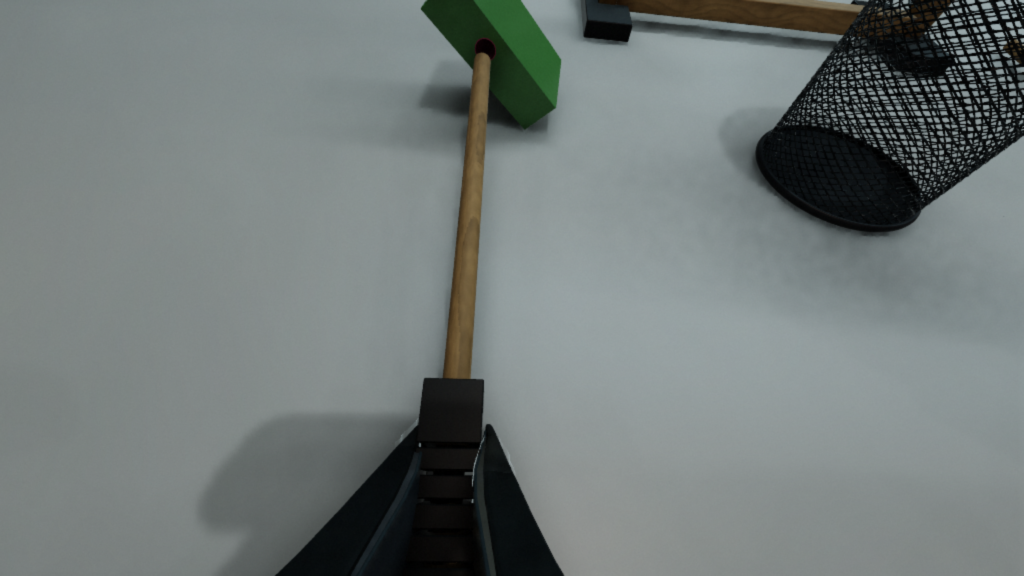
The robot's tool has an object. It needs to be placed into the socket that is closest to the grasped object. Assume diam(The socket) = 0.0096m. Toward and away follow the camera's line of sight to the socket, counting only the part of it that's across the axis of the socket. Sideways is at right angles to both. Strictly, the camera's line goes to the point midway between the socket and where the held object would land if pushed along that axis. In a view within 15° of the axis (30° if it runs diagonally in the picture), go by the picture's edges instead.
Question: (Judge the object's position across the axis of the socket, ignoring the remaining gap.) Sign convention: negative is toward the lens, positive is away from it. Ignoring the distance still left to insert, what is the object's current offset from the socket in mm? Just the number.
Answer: 3
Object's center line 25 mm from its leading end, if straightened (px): x=472, y=87
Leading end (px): x=482, y=59
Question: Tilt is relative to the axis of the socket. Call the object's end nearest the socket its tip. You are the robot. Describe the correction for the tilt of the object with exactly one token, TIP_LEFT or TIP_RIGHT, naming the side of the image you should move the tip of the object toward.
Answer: TIP_RIGHT
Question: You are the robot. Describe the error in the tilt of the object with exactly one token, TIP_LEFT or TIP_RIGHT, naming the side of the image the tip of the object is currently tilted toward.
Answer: TIP_LEFT
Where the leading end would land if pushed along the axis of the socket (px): x=483, y=56
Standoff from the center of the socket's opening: 4 mm
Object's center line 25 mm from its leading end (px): x=479, y=92
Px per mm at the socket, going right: 2.2
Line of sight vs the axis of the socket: 26°
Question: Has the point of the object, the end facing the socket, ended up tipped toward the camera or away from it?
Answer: Toward the camera
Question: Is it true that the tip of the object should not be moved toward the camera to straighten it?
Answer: Yes
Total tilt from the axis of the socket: 9°
